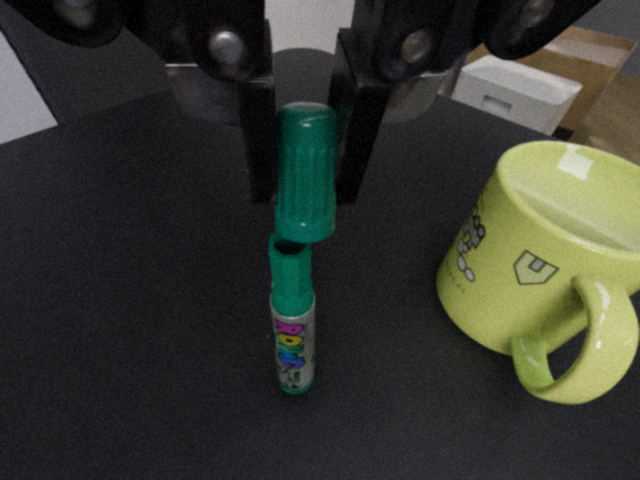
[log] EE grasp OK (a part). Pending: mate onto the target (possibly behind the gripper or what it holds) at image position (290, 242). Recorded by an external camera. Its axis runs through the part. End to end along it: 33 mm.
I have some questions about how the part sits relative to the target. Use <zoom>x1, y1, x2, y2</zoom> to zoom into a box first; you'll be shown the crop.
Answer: <zoom>160, 50, 380, 270</zoom>
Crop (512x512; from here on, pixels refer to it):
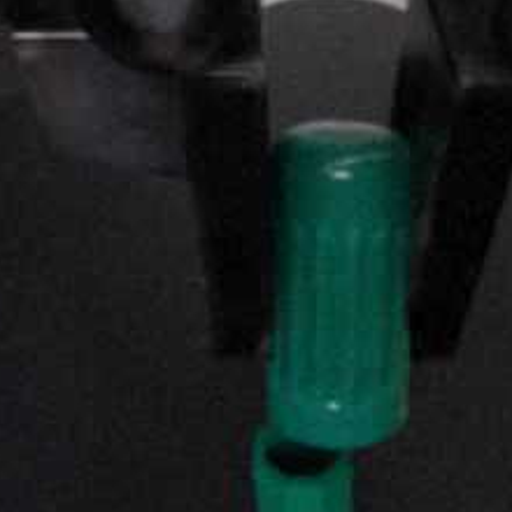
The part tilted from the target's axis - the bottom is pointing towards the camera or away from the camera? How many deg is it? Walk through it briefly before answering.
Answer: Bottom at [338, 411]
30 mm back along its center line: [344, 162]
If it were straight, that would be at [340, 194]
The difference has a component of 41.7 px away from the camera
At about 5.33 px/mm, that's 41.7 / 5.33 = 7.8 mm
Its top leans asin(7.8 / 30) = 15° that way, so its bottom points towards the camera
Answer: Towards, 15 deg
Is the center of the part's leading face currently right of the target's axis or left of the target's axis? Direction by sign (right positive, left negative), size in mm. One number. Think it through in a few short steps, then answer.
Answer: Bottom at [338, 411], target at [303, 447]
Gap along the axis ≈ 3.3 mm
Pushed straight on, it lands at [338, 429]
Its miss has a component of 35.4 px right
Scale that way ≈ 7.91 px/mm
Offset = 35.4 / 7.91 = 4.5 mm
Answer: 4.5
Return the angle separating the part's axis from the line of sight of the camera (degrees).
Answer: 58 deg
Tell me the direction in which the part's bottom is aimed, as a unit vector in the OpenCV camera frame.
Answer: [-0.05, 0.83, 0.56]
